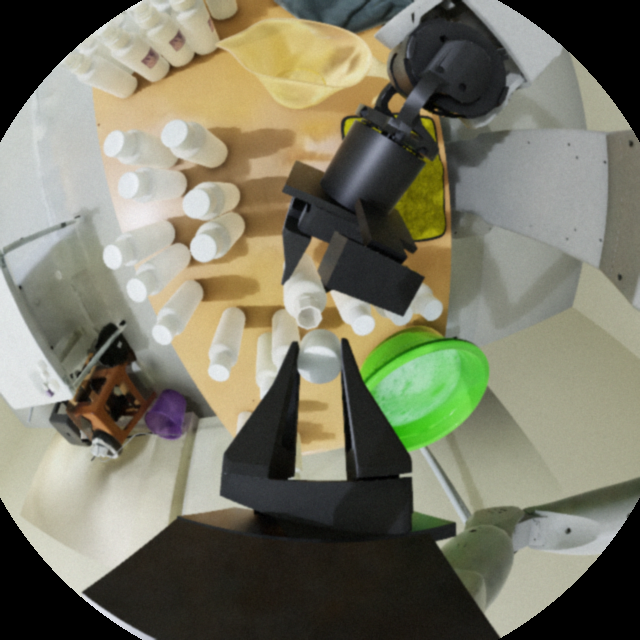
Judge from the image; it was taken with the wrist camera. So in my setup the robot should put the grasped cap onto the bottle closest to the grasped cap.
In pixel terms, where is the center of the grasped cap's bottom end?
[320, 347]
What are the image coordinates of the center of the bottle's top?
[309, 317]
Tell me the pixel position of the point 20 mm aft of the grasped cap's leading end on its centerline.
[319, 363]
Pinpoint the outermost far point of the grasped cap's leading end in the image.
[324, 364]
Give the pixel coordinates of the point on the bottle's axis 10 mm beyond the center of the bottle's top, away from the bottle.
[310, 324]
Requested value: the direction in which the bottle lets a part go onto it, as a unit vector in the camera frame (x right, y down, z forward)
[-0.14, -0.49, 0.86]
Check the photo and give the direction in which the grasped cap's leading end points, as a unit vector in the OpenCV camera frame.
[0.04, -0.37, 0.93]
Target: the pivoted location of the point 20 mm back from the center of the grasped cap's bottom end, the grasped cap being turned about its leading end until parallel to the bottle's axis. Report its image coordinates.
[325, 367]
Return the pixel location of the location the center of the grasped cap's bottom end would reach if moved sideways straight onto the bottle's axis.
[314, 345]
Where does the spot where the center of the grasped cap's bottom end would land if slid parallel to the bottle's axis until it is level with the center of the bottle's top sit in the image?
[313, 319]
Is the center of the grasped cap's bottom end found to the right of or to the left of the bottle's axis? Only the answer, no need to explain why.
right
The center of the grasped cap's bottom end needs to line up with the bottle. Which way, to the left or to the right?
left
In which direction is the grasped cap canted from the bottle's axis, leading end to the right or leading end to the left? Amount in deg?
right, 9°
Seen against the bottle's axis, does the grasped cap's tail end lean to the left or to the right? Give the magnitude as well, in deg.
left, 9°
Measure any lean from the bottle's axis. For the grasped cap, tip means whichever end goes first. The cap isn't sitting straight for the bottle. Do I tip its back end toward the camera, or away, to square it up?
Away
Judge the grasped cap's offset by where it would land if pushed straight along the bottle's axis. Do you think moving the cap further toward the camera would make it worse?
No
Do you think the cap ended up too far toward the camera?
No
